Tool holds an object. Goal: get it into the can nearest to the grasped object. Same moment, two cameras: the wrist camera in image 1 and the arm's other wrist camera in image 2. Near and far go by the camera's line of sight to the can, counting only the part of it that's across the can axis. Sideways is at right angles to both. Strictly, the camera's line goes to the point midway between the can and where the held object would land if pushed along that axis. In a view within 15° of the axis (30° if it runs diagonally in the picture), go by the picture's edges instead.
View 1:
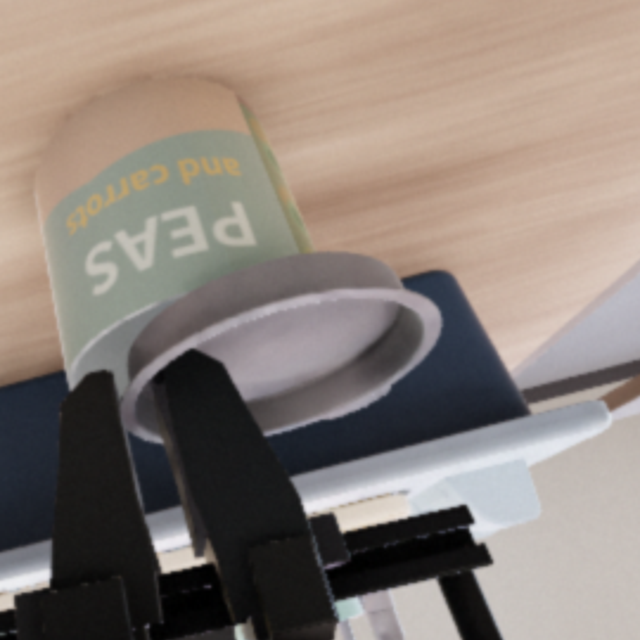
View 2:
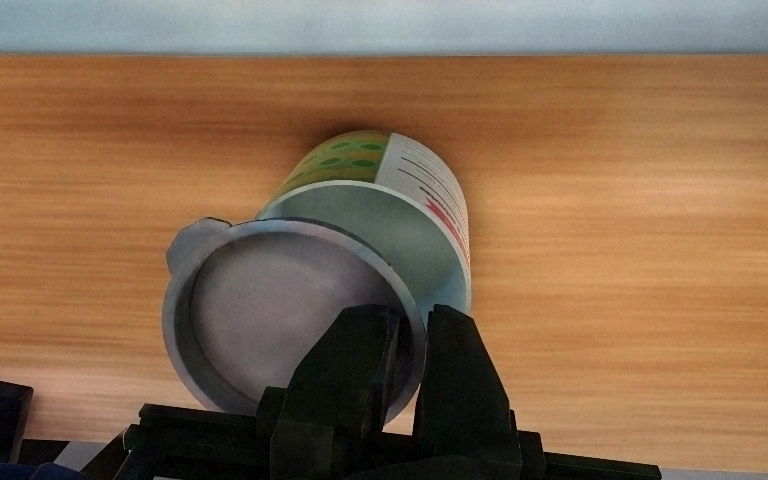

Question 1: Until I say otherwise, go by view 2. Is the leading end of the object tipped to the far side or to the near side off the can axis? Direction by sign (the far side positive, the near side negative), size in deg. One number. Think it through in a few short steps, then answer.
If it were straight, the object would be seen about 32° from end-on
It's seen about 34° from end-on
Its tail end leans 34 - 32 = 2° to the far side, so its leading end points to the near side
So: -2

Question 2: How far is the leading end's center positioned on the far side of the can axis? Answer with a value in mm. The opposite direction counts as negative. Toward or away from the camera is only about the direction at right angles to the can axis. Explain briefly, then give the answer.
View 2: leading end at (301, 321), can at (349, 296)
View 1: leading end at (261, 342), can at (204, 359)
Let g be the gap along the axis, d the offset away from view 2's camera, and s the offset to the right in view 2
s ≈ -9.2 mm
In view 2 it looks 9.9 mm out along the axis: 0.48 g + 0.88 d + 0.05 s = 9.9
In view 1 it looks -0.2 mm out along the axis: 0.92 g - 0.36 d - 0.17 s = -0.2
Solving: g = 2.2 mm, d = 10.6 mm
So: +10.6

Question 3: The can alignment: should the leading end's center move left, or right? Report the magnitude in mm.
Right, 9.2 mm

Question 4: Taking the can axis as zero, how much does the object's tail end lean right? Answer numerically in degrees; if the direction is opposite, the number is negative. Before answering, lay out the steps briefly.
Leading end at (301, 321)
10 mm back along its center line: (293, 342)
If it were straight, that would be at (292, 340)
The difference has a component of 0.8 px right
At about 4.04 px/mm, that's 0.8 / 4.04 = 0.2 mm
Its tail end leans asin(0.2 / 10) = 1° that way, so its leading end points left
So: +1

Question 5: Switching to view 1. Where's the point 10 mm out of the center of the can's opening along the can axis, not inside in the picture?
(216, 399)

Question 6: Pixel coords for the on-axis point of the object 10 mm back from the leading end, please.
(275, 382)

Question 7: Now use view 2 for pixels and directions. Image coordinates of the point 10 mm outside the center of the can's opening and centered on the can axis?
(343, 315)

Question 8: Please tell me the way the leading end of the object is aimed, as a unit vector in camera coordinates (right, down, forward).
[0.09, -0.42, 0.90]

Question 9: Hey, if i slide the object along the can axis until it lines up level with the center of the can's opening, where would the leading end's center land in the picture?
(303, 316)

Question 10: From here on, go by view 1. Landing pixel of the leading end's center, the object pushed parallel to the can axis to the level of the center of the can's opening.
(258, 332)

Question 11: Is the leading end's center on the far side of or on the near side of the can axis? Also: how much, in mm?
Near side, 5.0 mm

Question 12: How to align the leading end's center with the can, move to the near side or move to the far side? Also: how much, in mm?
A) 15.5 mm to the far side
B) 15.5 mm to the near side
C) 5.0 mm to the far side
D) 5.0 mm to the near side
C
